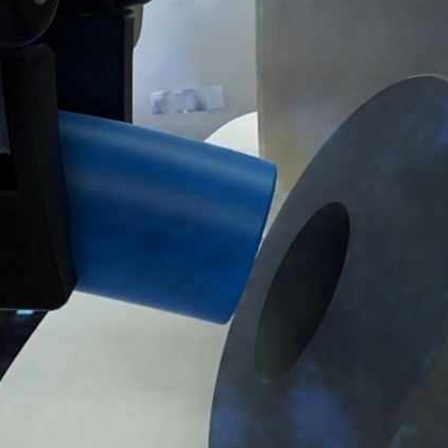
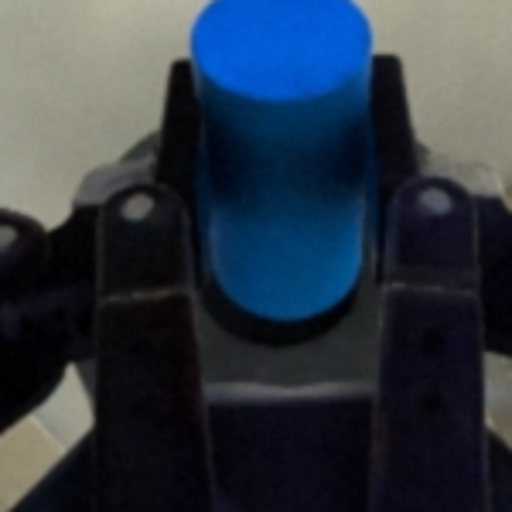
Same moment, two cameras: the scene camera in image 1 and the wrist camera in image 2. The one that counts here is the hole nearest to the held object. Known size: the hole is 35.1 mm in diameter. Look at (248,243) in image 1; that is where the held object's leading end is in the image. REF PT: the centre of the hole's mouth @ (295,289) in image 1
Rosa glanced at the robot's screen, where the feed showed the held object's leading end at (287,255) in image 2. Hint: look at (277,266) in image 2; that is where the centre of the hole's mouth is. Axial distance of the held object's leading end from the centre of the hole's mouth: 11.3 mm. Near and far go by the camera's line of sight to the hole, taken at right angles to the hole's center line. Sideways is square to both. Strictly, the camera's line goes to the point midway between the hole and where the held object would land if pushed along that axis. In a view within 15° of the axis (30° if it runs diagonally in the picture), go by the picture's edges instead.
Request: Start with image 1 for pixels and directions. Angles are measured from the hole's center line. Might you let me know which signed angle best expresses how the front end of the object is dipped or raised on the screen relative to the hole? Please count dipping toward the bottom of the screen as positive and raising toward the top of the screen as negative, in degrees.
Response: -6°
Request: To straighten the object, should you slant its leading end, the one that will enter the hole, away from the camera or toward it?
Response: away
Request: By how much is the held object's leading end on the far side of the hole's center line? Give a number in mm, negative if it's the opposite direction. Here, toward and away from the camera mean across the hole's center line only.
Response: -0.6
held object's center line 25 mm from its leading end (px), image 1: (107,208)
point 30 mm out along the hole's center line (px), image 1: (136,228)
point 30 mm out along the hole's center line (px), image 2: (276,188)
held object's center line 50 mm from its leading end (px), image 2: (282,77)
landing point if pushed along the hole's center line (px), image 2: (287,282)
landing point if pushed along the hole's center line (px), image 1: (305,268)
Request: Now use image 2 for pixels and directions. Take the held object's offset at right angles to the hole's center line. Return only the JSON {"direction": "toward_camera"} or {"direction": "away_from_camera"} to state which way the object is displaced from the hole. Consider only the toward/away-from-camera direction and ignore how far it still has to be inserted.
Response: {"direction": "toward_camera"}
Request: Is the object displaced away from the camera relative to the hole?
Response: No
